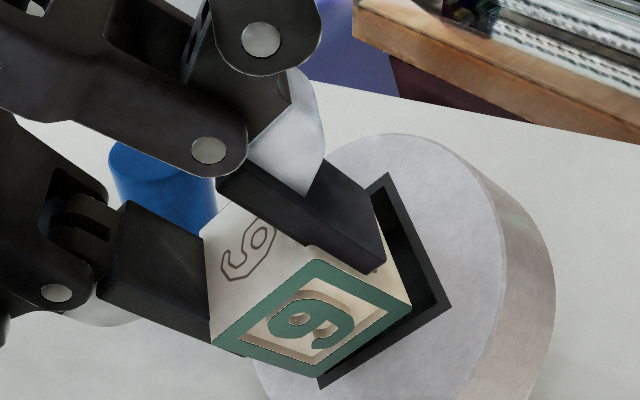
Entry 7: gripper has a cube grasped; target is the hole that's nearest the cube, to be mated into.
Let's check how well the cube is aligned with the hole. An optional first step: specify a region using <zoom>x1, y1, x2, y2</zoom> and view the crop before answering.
<zoom>170, 50, 520, 400</zoom>
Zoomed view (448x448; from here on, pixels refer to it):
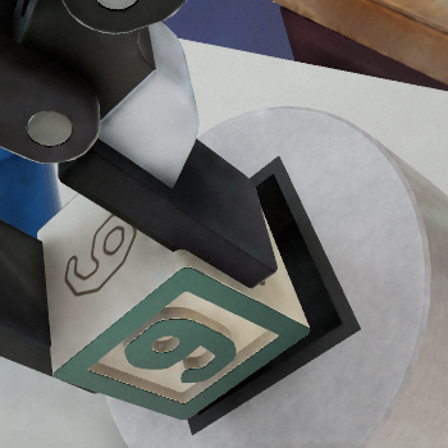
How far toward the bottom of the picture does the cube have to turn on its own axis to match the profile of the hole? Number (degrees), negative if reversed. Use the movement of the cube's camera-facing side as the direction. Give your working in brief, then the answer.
Across its leading end, its midline runs from x=167, y=350 to x=285, y=261
Matched to the hole, that would run from x=167, y=348 to x=286, y=263
So it's rolled about 2° toward the top of the picture
Answer: 2
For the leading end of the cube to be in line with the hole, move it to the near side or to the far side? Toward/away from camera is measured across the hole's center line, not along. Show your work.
Leading end at x=224, y=307, hole at x=236, y=291
Gap along the axis ≈ 3.9 mm
Pushed straight in, it lands at x=237, y=312
Its miss has a component of 7.2 px to the near side
Scale that way ≈ 4.18 px/mm
Offset = 7.2 / 4.18 = 1.7 mm
Answer: Far side
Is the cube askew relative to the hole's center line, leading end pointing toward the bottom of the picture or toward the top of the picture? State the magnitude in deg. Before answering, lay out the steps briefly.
Leading end at x=224, y=307
30 mm back along its center line: x=101, y=248
If it were straight, that would be at x=106, y=267
The difference has a component of 16.0 px toward the top of the picture
At about 6.43 px/mm, that's 16.0 / 6.43 = 2.5 mm
Its tail end leans asin(2.5 / 30) = 5° that way, so its leading end points toward the bottom of the picture
Answer: 5° down
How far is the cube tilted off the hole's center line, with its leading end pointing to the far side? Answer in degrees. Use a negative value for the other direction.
-6
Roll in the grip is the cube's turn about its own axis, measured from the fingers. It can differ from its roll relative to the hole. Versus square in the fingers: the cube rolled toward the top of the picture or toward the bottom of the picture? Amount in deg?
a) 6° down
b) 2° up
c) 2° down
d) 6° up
b
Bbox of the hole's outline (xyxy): [152, 173, 342, 415]
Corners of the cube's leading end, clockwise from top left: x=153, y=289, x=261, y=201, x=313, y=330, x=184, y=421
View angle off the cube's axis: 46°
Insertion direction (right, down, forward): [0.64, 0.31, 0.70]
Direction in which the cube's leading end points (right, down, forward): [0.68, 0.41, 0.62]
